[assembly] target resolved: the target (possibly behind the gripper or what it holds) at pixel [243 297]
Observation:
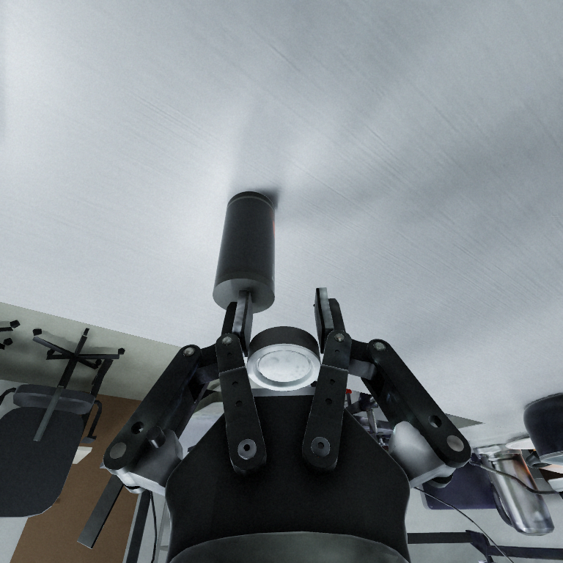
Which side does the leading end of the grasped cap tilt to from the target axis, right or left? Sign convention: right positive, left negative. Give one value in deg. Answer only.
+1.4
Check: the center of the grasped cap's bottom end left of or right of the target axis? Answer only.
Right
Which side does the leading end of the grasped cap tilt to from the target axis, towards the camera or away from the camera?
Away
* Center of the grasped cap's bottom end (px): [283, 350]
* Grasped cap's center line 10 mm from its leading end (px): [283, 365]
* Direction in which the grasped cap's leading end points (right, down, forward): [0.00, -0.60, 0.80]
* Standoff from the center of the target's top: 3.7 cm
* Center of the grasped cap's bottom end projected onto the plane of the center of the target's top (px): [282, 297]
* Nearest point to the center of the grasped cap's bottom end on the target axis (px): [239, 351]
